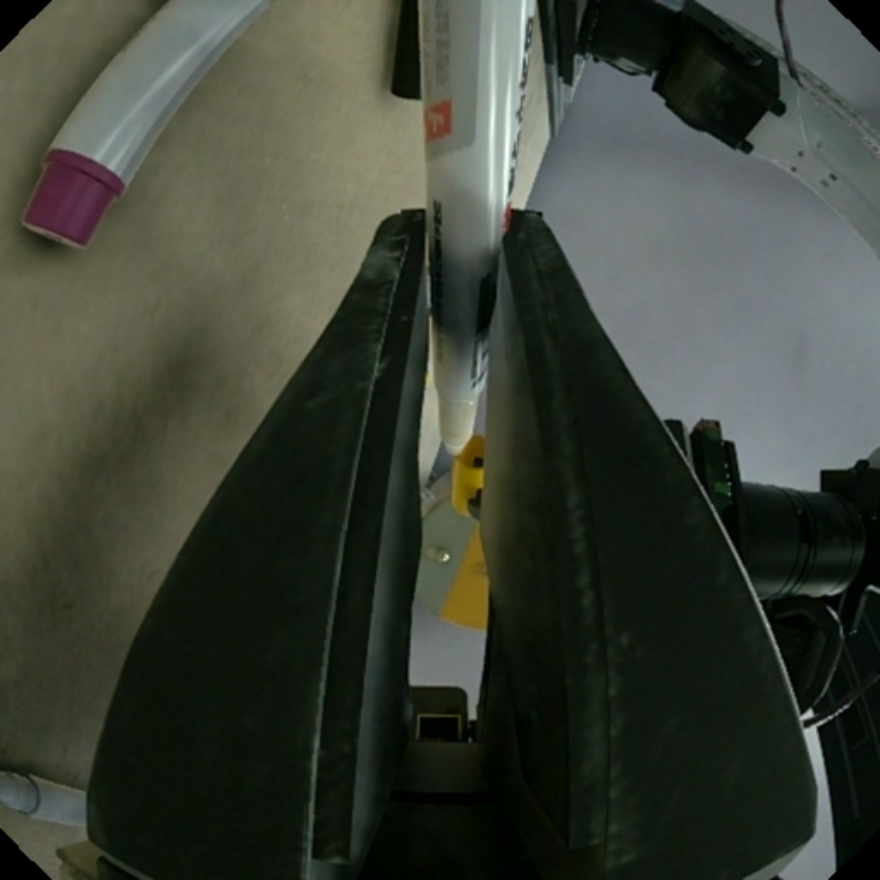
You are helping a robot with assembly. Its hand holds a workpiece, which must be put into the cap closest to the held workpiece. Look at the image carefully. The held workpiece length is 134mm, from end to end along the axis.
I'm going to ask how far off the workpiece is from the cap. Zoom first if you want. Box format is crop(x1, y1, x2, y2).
crop(380, 330, 560, 510)
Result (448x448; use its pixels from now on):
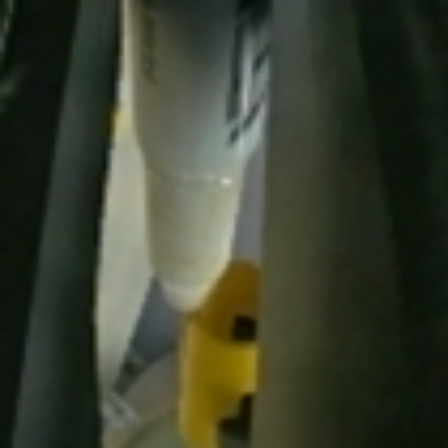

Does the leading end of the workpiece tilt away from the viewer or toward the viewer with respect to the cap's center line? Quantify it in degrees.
0°

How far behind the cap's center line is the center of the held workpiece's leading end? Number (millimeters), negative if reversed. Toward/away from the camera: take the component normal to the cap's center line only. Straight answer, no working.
-2.0
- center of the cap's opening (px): (242, 303)
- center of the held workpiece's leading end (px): (184, 310)
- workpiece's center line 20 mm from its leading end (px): (190, 215)
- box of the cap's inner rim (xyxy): [199, 264, 284, 342]
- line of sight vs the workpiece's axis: 25°
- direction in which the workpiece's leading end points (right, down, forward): [0.00, 0.46, 0.89]
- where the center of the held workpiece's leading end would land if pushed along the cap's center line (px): (184, 313)
